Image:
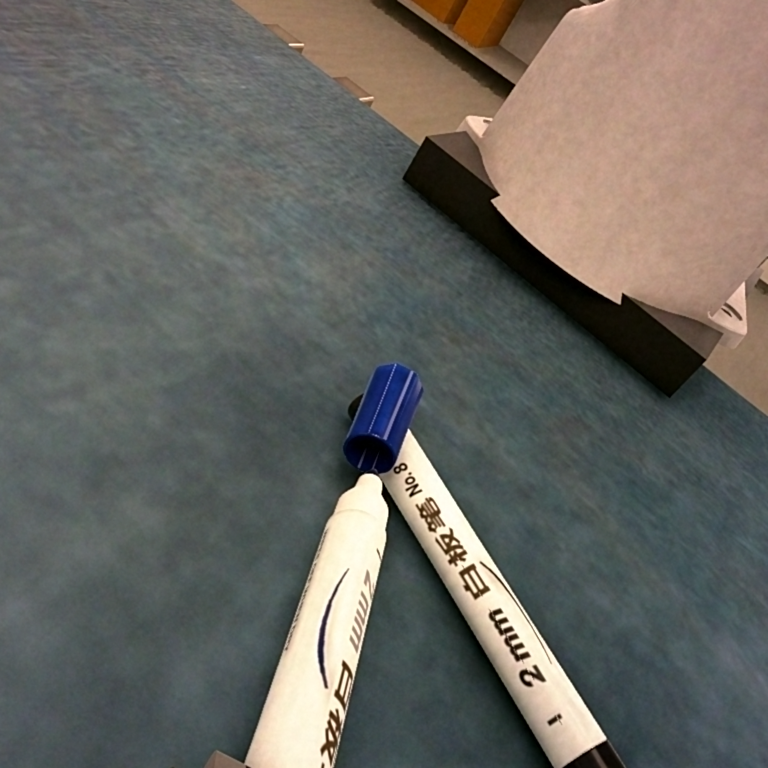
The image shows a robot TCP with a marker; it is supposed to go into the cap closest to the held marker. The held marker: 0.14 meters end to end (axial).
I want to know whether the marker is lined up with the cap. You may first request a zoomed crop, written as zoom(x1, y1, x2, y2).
zoom(250, 430, 440, 620)
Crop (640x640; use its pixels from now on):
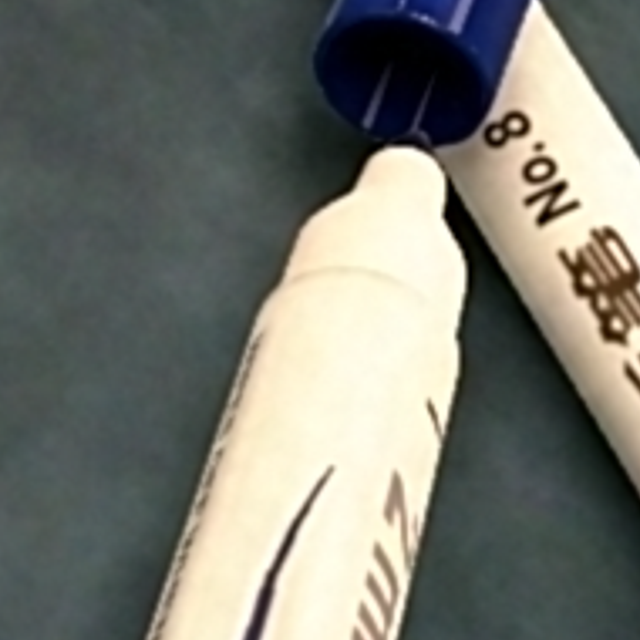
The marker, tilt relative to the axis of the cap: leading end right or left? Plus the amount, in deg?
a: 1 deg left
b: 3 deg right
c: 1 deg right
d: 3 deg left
d
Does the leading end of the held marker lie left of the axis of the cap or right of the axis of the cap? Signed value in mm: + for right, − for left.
2.7
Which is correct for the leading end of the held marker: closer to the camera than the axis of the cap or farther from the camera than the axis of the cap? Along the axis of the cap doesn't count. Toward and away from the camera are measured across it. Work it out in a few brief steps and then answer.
Leading end at [416, 138], cap at [401, 82]
Gap along the axis ≈ 2.5 mm
Pushed straight in, it lands at [424, 116]
Its miss has a component of 23.3 px farther from the camera
Scale that way ≈ 8.74 px/mm
Offset = 23.3 / 8.74 = 2.7 mm
Final answer: farther
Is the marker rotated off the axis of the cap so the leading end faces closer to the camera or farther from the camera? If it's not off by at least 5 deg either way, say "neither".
farther
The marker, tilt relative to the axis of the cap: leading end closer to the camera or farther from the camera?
farther
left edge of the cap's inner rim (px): [324, 52]
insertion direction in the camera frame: [0.25, -0.61, 0.75]
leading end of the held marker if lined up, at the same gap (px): [393, 104]
